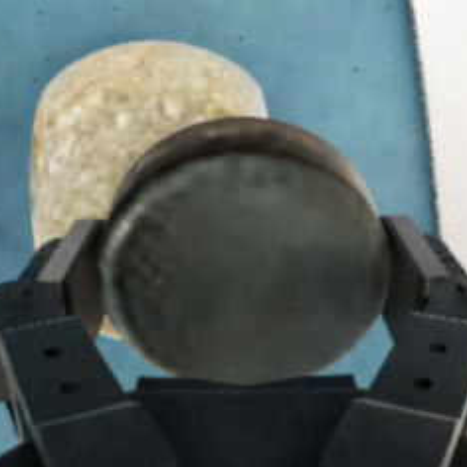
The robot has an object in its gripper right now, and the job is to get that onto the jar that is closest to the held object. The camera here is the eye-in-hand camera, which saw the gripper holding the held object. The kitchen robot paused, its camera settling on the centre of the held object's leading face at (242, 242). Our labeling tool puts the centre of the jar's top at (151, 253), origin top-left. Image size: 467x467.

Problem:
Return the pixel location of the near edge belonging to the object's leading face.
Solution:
(230, 116)
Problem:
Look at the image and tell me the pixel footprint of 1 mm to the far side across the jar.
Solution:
3.6
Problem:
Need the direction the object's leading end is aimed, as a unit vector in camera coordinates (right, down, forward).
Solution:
[0.00, -0.40, 0.92]
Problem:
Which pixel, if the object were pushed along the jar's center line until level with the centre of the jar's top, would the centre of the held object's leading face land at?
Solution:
(238, 227)
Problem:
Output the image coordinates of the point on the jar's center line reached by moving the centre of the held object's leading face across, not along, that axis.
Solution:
(150, 269)
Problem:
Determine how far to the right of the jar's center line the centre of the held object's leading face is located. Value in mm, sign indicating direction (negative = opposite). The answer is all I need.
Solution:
23.0
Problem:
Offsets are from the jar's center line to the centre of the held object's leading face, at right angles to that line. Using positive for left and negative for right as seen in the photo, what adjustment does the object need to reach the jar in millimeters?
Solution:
+23.0 mm
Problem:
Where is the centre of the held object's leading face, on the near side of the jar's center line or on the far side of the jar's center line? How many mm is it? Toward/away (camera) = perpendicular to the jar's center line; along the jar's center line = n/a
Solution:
4.5 mm to the near side
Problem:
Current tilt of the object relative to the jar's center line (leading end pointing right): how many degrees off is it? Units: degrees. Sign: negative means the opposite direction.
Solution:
7
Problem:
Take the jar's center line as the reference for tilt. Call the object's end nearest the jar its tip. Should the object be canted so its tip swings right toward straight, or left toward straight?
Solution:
Left
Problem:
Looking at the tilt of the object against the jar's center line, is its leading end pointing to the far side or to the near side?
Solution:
Near side
